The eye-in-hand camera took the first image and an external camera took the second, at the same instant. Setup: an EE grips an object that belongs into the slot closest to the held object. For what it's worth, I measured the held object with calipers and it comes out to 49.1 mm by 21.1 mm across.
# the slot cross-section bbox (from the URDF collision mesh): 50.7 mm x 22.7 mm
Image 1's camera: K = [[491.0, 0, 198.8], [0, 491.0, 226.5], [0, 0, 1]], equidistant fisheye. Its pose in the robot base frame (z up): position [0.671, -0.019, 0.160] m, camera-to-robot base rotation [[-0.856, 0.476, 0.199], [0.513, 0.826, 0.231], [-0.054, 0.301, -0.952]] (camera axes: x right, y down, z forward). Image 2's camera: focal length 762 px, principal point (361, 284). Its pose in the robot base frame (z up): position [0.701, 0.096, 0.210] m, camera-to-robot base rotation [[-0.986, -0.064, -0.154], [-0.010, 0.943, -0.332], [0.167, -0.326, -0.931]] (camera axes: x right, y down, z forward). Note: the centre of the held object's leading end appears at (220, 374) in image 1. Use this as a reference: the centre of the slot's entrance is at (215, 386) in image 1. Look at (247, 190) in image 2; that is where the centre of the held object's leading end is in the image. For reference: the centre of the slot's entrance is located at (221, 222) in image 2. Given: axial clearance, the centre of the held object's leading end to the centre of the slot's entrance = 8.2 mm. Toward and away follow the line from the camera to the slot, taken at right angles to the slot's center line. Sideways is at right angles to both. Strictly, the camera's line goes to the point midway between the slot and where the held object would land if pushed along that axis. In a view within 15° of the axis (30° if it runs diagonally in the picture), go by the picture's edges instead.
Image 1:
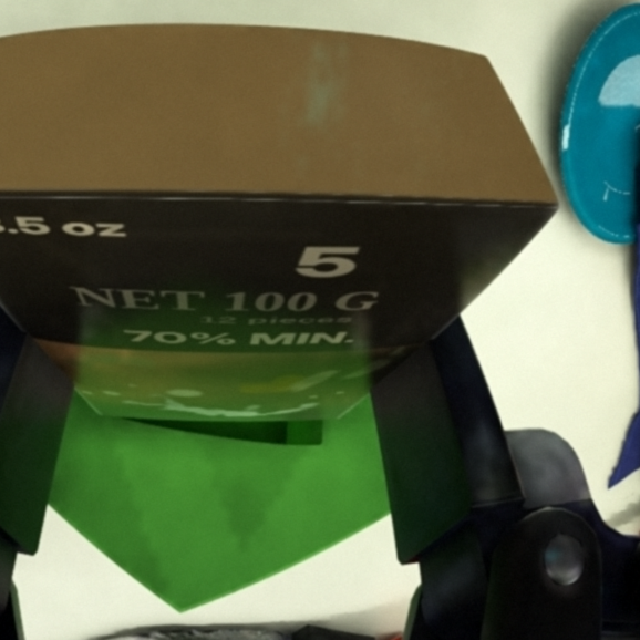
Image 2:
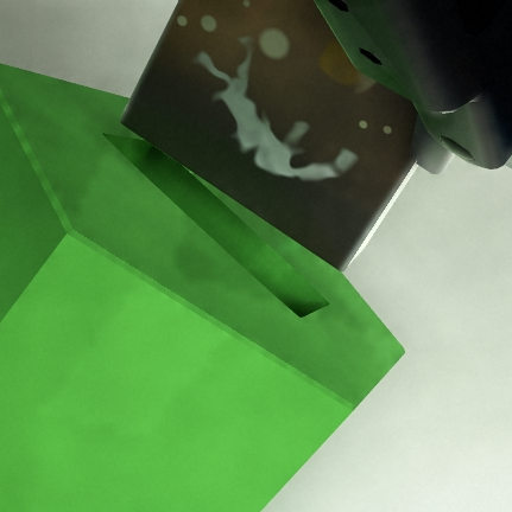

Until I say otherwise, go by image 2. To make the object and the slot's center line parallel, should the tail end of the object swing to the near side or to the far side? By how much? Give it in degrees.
Far side, 4 degrees

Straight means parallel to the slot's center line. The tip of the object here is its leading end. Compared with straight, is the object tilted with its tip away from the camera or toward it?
It's tilted with its tip away from the camera.

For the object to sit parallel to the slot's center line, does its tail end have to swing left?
No

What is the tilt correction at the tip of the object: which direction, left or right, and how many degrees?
Left, 8°

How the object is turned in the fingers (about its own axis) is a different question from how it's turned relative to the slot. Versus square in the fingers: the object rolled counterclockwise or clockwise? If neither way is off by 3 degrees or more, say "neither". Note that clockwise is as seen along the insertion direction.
neither

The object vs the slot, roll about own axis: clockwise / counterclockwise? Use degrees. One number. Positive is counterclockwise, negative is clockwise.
7

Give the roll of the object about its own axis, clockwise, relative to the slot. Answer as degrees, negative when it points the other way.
-7

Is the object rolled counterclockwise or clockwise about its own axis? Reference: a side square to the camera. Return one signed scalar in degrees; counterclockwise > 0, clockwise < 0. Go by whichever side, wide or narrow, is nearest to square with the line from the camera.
-12
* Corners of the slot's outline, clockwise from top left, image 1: (113, 321), (324, 358), (321, 449), (90, 412)
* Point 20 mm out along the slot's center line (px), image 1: (231, 351)
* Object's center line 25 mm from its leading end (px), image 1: (226, 331)
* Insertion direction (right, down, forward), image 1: [-0.12, 0.61, 0.78]
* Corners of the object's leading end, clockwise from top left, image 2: (116, 122), (164, 117), (362, 251), (341, 274)
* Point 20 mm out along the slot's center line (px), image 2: (285, 143)
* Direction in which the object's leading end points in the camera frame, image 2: [-0.53, 0.79, 0.31]
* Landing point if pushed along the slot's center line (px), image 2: (221, 222)
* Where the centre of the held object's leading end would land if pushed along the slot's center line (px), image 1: (214, 387)

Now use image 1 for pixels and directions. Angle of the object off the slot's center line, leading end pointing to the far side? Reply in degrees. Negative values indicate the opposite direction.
8

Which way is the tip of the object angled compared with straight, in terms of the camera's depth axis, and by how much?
Away from the camera, 8°
